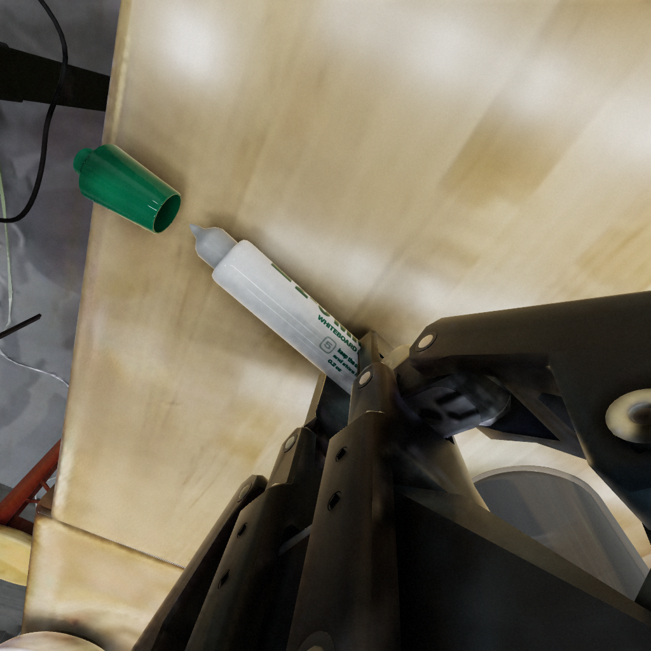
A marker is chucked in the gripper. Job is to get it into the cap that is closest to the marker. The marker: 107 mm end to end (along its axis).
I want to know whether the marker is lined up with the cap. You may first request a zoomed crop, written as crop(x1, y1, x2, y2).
crop(130, 140, 330, 340)
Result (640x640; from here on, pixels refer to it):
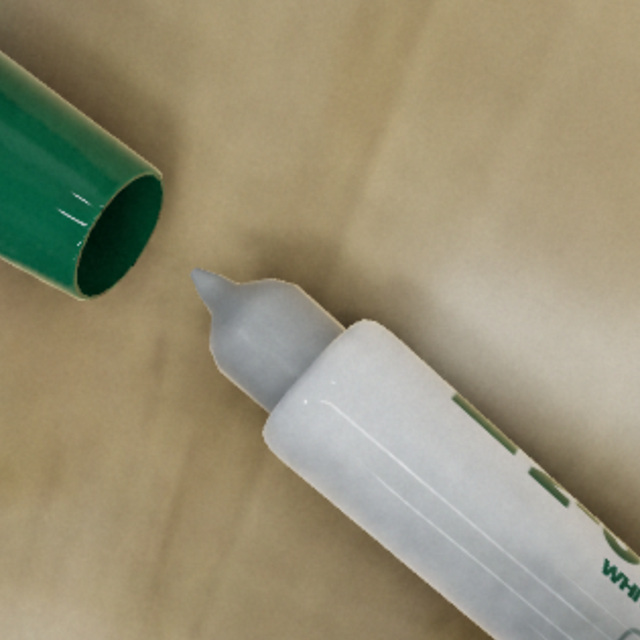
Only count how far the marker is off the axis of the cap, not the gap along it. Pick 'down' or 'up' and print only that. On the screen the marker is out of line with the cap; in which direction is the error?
up
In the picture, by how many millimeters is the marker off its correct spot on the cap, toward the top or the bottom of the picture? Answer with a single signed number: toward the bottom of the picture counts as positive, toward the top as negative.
-1 mm
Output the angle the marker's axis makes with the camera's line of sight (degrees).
77
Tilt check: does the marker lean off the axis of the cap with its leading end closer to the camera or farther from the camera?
Closer
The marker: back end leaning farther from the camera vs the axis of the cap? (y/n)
Yes
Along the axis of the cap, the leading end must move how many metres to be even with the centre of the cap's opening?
0.007 m
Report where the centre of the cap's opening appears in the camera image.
(121, 236)
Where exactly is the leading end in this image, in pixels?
(193, 271)
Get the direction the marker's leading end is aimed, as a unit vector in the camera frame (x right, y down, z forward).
[-0.72, -0.64, -0.25]
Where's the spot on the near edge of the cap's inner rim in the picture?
(96, 221)
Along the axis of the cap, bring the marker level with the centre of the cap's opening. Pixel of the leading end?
(126, 228)
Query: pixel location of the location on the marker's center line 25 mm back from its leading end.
(387, 440)
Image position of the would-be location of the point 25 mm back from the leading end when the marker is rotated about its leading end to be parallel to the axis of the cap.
(410, 409)
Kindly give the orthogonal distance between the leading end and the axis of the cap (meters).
0.001
